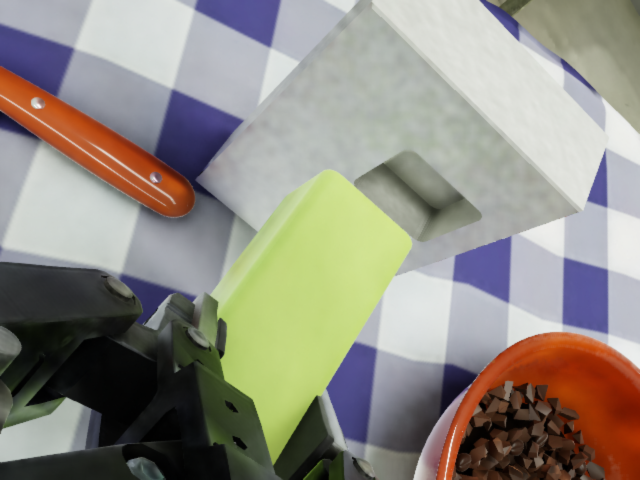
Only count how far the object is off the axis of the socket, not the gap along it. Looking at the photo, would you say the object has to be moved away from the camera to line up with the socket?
Yes

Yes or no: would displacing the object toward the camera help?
No

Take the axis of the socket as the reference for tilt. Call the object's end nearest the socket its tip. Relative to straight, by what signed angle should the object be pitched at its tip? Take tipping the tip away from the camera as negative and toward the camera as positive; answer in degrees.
-5°

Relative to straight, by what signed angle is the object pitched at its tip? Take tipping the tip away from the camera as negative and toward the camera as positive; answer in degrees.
+5°

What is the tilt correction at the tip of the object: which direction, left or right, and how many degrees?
Left, 3°

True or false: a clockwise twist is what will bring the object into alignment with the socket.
True

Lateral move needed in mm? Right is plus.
15.4 mm

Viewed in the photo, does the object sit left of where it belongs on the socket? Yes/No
Yes

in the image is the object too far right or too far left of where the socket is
too far left
